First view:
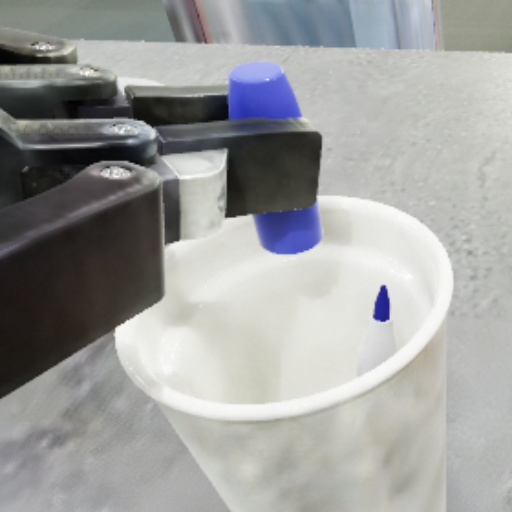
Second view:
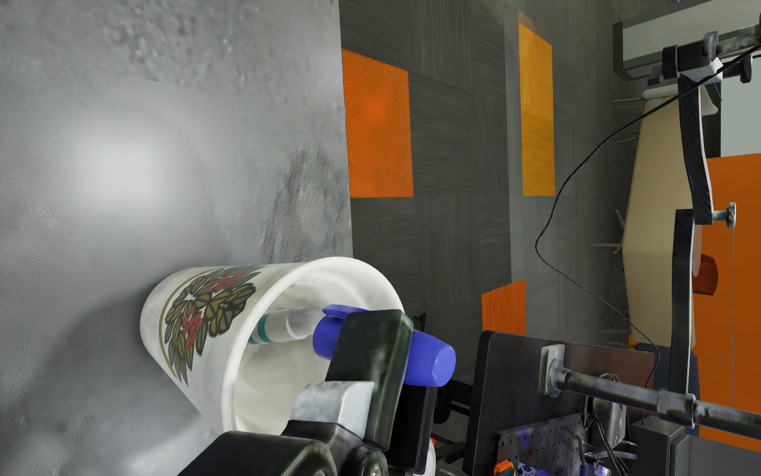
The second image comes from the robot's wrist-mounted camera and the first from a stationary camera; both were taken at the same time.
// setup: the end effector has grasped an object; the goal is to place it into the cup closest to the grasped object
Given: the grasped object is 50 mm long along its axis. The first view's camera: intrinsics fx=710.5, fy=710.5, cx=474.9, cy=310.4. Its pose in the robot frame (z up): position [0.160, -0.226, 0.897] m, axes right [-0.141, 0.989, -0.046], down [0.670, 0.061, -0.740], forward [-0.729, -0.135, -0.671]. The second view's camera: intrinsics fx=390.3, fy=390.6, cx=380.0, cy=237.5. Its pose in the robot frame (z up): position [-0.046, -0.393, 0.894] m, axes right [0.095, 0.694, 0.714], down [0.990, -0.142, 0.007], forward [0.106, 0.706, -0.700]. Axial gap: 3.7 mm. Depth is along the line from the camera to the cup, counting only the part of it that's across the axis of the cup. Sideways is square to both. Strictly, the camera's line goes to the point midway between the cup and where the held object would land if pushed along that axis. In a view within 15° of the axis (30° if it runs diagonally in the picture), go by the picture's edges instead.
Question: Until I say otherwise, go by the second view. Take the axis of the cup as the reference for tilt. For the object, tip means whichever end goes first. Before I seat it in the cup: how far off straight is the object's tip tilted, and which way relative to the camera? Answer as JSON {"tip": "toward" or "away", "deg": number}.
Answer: {"tip": "toward", "deg": 3.8}

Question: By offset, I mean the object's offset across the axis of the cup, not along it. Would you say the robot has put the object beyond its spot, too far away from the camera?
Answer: No

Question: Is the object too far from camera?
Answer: No

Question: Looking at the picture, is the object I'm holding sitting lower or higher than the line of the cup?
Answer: higher

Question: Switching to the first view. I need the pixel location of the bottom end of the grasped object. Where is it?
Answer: (291, 237)

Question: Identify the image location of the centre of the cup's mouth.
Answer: (287, 285)

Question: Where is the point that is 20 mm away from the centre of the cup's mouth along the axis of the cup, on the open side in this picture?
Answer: (269, 225)

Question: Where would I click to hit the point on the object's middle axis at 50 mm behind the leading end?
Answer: (256, 72)

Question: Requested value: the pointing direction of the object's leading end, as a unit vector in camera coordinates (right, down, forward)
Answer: [-0.01, 0.72, 0.70]

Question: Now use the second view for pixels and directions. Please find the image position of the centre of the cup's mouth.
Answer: (337, 371)

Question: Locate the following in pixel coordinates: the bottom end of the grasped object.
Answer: (330, 335)

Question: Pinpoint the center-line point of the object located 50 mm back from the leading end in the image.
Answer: (445, 366)

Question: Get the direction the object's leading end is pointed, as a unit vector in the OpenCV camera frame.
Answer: [-0.76, -0.02, 0.65]

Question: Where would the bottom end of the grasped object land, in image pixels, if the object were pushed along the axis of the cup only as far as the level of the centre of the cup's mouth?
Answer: (324, 333)

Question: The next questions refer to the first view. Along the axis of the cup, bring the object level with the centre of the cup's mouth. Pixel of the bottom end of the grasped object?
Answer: (294, 247)
